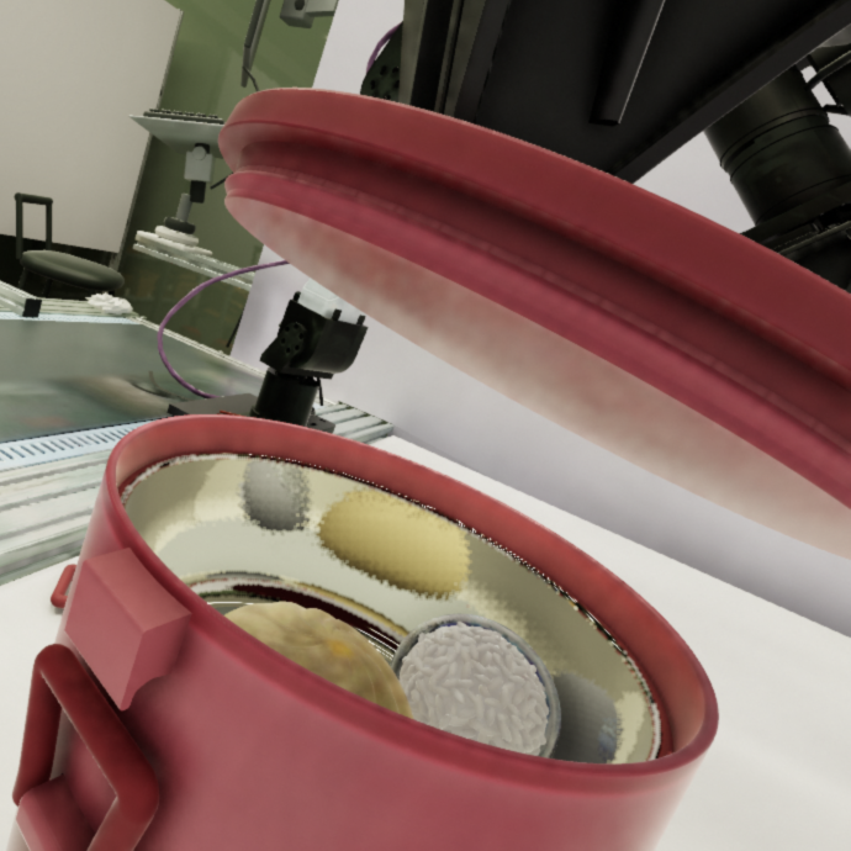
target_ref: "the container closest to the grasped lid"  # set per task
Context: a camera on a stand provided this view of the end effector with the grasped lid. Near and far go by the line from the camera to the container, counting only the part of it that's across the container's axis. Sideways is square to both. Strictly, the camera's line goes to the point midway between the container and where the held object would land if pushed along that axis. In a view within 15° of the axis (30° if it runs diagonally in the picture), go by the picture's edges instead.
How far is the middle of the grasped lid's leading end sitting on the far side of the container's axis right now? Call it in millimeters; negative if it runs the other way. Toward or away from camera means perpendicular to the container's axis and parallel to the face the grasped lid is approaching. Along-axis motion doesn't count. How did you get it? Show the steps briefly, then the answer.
Lower end at [498, 367], container at [388, 529]
Gap along the axis ≈ 48.9 mm
Pushed straight in, it lands at [415, 570]
Its miss has a component of 25.6 px towards the camera
Scale that way ≈ 1.57 px/mm
Offset = 25.6 / 1.57 = 16.3 mm
Answer: -16.3

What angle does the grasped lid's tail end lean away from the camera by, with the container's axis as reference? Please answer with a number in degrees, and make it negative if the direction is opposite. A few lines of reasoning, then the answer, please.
If it were straight, the grasped lid would be seen about 85° from end-on
It's seen about 96° from end-on
Its tail end leans 96 - 85 = 11° away from the camera, so its lower end points towards the camera
Answer: 11

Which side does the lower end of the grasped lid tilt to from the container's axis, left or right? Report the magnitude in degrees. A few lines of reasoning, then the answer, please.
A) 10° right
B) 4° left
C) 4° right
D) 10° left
Lower end at [498, 367]
10 mm back along its center line: [525, 325]
If it were straight, that would be at [517, 321]
The difference has a component of 9.5 px right
At about 5.24 px/mm, that's 9.5 / 5.24 = 1.8 mm
Its tail end leans asin(1.8 / 10) = 10° that way, so its lower end points left
Answer: D

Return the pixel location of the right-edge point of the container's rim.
[697, 667]

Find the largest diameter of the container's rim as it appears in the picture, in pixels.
643

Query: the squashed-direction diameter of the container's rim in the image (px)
232

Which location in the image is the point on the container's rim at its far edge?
[419, 465]
